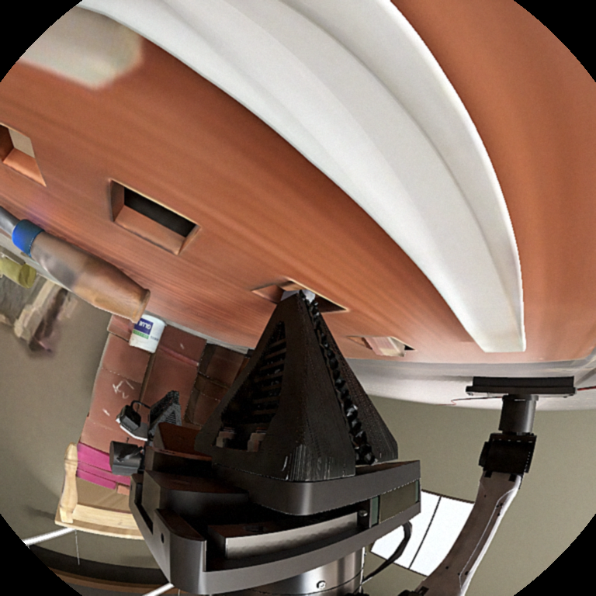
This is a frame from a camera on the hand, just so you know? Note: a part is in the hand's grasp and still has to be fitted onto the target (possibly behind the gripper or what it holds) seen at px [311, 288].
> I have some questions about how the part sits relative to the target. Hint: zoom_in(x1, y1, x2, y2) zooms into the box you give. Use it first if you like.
zoom_in(250, 190, 400, 340)
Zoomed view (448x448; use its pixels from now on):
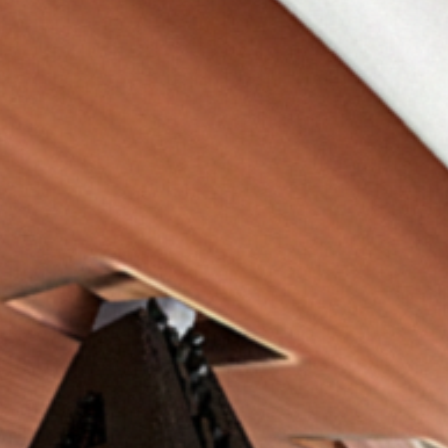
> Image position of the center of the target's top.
(183, 293)
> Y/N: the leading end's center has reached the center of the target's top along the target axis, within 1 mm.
no
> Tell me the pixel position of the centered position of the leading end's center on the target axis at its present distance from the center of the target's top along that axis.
(178, 314)
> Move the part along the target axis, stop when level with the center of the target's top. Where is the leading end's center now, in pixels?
(155, 284)
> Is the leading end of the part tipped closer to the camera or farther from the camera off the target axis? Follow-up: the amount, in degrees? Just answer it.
closer, 3.9°
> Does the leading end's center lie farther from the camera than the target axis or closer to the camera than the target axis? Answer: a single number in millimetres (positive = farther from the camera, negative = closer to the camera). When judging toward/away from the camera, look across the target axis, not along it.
-0.2
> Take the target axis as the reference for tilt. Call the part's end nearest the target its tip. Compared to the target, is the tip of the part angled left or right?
Right.
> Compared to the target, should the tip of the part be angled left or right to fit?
Left.
